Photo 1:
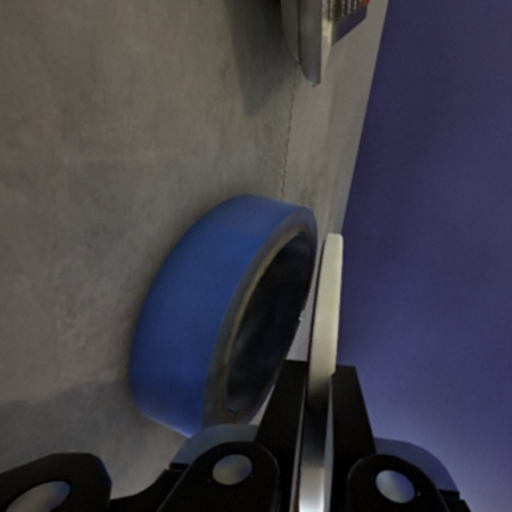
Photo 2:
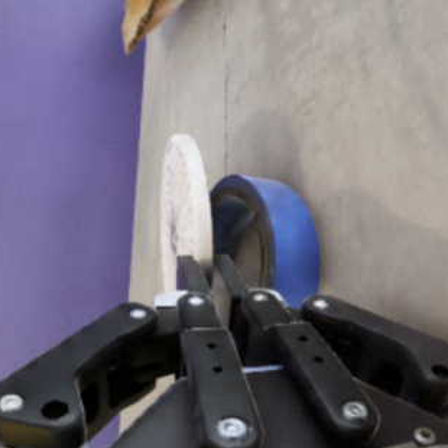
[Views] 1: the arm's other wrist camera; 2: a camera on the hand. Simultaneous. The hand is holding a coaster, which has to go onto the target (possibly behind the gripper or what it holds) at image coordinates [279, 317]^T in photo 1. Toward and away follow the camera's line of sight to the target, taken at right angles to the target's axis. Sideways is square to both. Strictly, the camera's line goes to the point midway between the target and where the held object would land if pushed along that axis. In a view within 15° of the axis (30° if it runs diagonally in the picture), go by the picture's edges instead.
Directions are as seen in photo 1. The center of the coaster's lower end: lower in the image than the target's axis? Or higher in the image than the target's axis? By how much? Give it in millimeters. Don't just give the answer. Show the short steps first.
Leading end at (316, 350), target at (279, 317)
Gap along the axis ≈ 17.8 mm
Pushed straight on, it lands at (279, 336)
Its miss has a component of 18.4 px down in the image
Scale that way ≈ 2.42 px/mm
Offset = 18.4 / 2.42 = 7.6 mm
Answer: 7.6 mm lower

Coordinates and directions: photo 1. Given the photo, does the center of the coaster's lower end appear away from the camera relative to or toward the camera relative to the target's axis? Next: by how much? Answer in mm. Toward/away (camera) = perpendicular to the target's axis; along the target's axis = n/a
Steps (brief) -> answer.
Photo 1: leading end at (316, 350), target at (279, 317)
Photo 2: leading end at (189, 238), target at (222, 268)
Let g be the gap along the axis, d the offset away from photo 1's camera, and s the offset downward in photo 1
s ≈ 7.6 mm
In photo 1 it looks 20.1 mm out along the axis: 0.96 g + 0.27 d - 0.01 s = 20.1
In photo 2 it looks -13.2 mm across the axis (down is positive): -0.65 d - 0.76 s = -13.2
Solving: g = 17.8 mm, d = 11.4 mm
Answer: 11.4 mm away

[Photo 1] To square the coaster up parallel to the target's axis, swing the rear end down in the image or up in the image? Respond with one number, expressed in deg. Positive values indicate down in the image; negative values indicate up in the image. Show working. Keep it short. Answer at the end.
Leading end at (316, 350)
10 mm back along its center line: (338, 352)
If it were straight, that would be at (337, 357)
The difference has a component of 5.6 px up in the image
At about 2.46 px/mm, that's 5.6 / 2.46 = 2.3 mm
Its rear end leans asin(2.3 / 10) = 13° that way, so its leading end points down in the image
Answer: 13

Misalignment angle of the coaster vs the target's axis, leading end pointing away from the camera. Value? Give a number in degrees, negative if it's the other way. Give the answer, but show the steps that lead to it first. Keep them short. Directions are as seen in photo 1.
If it were straight, the coaster would be seen about 83° from end-on
It's seen about 87° from end-on
Its rear end leans 87 - 83 = 4° away from the camera, so its leading end points toward the camera
Answer: -4
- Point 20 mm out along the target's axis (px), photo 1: (323, 332)
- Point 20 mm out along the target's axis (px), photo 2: (185, 265)
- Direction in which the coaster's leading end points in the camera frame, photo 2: [1.00, -0.03, 0.06]
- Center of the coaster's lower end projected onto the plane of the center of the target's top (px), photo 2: (220, 242)
